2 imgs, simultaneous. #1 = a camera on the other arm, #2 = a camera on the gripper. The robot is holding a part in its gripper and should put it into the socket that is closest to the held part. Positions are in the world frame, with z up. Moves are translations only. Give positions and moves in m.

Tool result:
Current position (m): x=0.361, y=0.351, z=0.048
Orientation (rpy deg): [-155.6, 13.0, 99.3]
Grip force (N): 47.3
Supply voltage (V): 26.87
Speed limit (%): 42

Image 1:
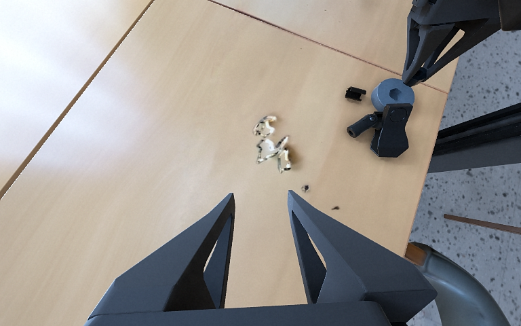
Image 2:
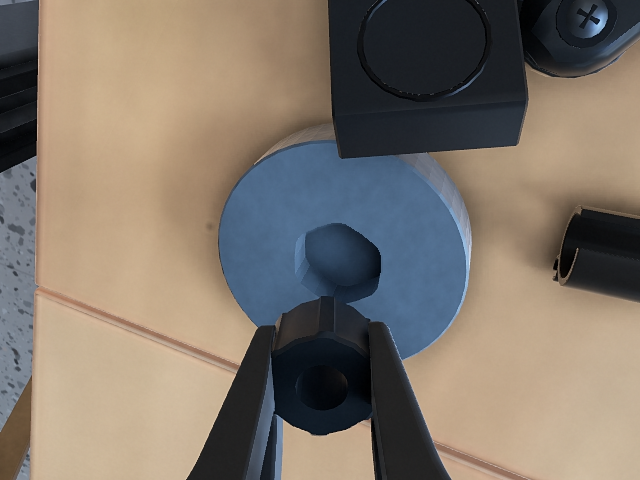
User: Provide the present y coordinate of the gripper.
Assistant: 0.351 m

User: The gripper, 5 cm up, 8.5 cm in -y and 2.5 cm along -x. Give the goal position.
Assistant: x=0.336, y=0.266, z=0.098
